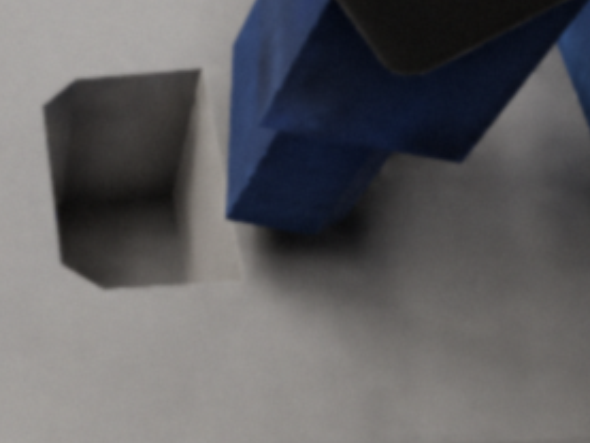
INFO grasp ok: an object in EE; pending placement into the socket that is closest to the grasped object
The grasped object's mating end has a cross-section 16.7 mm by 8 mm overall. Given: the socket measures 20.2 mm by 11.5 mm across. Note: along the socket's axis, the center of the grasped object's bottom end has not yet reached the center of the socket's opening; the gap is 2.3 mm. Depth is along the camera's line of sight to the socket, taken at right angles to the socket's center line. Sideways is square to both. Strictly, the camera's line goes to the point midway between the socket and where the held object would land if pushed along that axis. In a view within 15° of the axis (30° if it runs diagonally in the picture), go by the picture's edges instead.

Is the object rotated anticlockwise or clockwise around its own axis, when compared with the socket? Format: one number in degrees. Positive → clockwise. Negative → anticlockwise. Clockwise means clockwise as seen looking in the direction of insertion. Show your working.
Across its leading end, its midline runs from (228, 128) to (344, 150)
Matched to the socket, that would run from (229, 135) to (343, 143)
So it's rolled about 10° clockwise
Answer: 10
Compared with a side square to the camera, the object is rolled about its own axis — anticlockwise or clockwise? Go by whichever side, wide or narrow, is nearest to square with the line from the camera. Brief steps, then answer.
Across its leading end, its midline runs from (228, 128) to (344, 150)
Square to the camera, that would run from (233, 114) to (340, 165)
So it's rolled about 21° anticlockwise
Answer: anticlockwise
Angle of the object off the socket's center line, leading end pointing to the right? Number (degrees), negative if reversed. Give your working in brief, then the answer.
Leading end at (286, 139)
10 mm back along its center line: (369, 1)
If it were straight, that would be at (334, 1)
The difference has a component of 34.5 px to the right
At about 17.85 px/mm, that's 34.5 / 17.85 = 1.9 mm
Its top leans asin(1.9 / 10) = 11° that way, so its leading end points to the left
Answer: -11
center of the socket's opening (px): (136, 175)
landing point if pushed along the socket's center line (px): (276, 167)
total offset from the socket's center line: 9.3 mm
